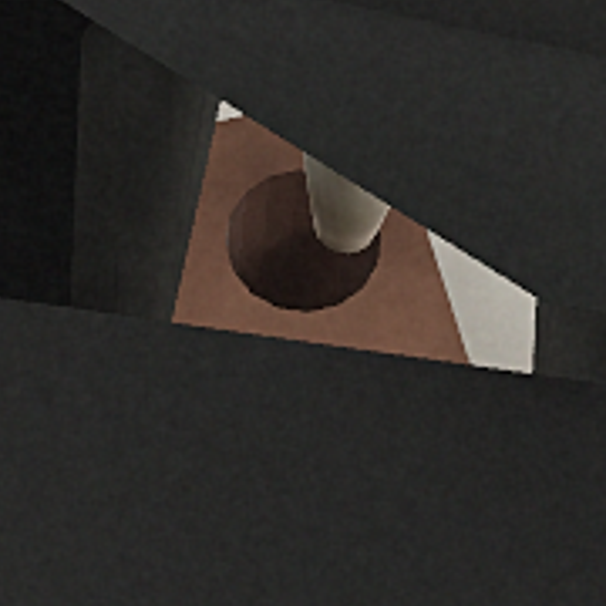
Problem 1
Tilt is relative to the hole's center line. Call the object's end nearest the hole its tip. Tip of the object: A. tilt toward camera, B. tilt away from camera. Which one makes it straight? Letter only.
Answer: B

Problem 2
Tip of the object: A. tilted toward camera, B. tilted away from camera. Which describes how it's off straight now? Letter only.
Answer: A

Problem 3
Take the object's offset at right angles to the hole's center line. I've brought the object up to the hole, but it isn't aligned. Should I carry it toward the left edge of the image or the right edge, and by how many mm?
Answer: The left edge, 3 mm

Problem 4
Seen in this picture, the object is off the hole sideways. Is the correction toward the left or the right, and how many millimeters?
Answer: Toward the left, 3 mm
